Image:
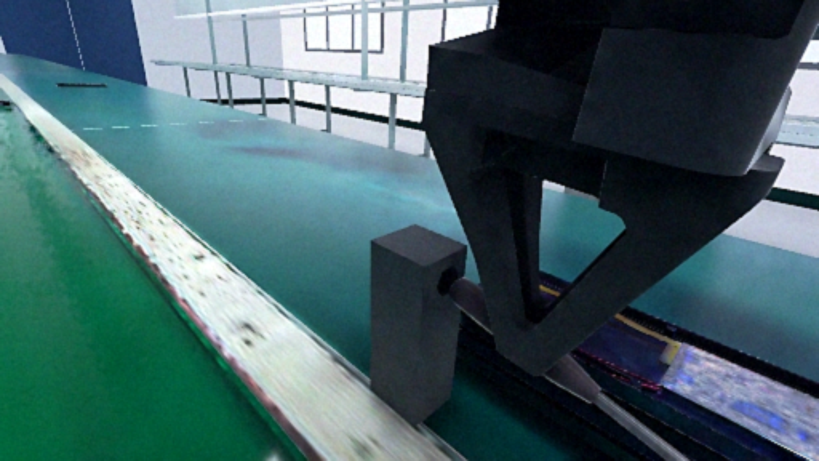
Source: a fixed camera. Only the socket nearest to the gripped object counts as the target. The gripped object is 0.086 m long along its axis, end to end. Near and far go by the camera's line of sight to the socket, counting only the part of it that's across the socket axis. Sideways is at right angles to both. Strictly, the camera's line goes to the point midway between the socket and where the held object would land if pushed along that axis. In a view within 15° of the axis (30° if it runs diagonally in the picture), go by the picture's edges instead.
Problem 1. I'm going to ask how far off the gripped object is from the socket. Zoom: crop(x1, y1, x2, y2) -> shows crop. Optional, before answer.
crop(410, 220, 570, 380)
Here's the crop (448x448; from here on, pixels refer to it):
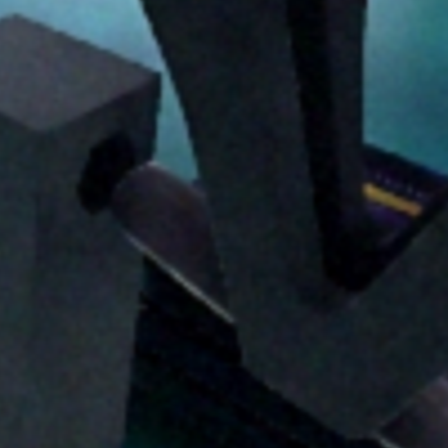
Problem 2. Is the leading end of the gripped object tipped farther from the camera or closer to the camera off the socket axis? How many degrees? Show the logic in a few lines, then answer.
If it were straight, the gripped object would be seen about 60° from end-on
It's seen about 68° from end-on
Its back end leans 68 - 60 = 8° farther from the camera, so its leading end points closer to the camera
=> 8 degrees closer
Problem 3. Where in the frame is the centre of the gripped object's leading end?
(127, 187)
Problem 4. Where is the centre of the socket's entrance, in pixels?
(106, 172)
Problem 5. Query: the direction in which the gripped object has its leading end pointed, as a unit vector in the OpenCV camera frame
[-0.68, -0.51, 0.52]
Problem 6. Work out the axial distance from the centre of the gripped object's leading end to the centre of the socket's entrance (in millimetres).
3.5
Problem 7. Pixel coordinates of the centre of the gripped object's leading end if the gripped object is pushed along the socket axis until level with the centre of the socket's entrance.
(106, 176)
